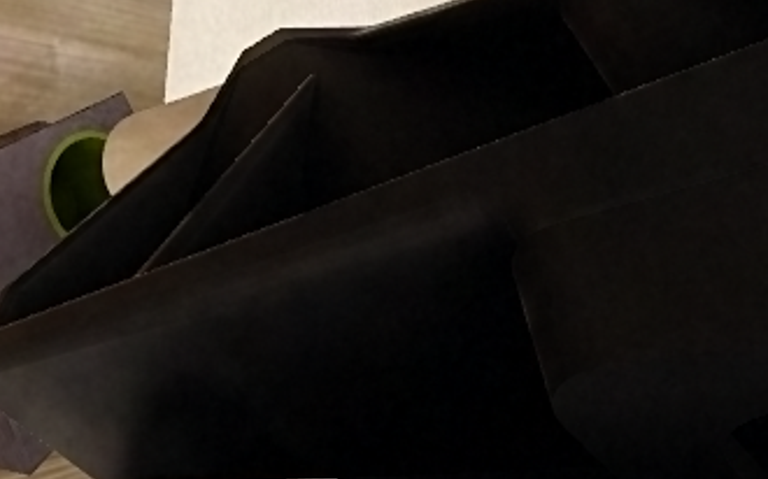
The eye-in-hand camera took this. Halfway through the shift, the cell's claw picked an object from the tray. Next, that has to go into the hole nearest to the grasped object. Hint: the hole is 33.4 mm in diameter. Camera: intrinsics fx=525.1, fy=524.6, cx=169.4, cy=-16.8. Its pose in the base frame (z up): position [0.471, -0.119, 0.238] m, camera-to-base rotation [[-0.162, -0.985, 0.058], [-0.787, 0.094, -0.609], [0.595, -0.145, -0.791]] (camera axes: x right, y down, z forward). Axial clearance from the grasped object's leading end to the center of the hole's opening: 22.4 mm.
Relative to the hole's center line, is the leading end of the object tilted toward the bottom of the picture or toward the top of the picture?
Up
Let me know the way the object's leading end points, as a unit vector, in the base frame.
[-0.22, 0.01, -0.98]
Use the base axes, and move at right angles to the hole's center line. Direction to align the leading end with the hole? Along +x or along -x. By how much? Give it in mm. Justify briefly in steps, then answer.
Move toward the bottom of the picture ≈ 1.6 mm, along [-0.95, -0.03, 0.32]
Move to the far side ≈ -3.8 mm, along [-0.03, -0.98, -0.17]
x: 1.6 × -0.95 + -3.8 × -0.03 = -1.4 mm
So: -x, 1.4 mm
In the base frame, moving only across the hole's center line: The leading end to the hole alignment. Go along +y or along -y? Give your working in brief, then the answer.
Move toward the bottom of the picture ≈ 1.6 mm, along [-0.95, -0.03, 0.32]
Move to the far side ≈ -3.8 mm, along [-0.03, -0.98, -0.17]
y: 1.6 × -0.03 + -3.8 × -0.98 = 3.7 mm
So: +y
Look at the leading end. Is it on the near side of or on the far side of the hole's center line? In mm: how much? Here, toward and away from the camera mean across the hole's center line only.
Far side, 3.8 mm
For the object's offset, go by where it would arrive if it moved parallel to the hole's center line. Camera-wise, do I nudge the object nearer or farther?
nearer
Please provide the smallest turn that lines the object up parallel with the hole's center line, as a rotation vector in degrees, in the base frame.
[9, 6, -2]
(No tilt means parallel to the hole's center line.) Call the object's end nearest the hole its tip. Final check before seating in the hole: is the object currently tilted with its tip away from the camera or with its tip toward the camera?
It is tilted with its tip 10° away from the camera.
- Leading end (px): x=145, y=162
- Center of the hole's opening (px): x=96, y=188
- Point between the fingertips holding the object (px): x=309, y=86
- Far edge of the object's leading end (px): x=184, y=148
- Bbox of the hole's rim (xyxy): [49, 137, 137, 246]
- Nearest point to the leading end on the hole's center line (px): x=138, y=171
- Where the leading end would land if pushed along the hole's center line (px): x=104, y=180
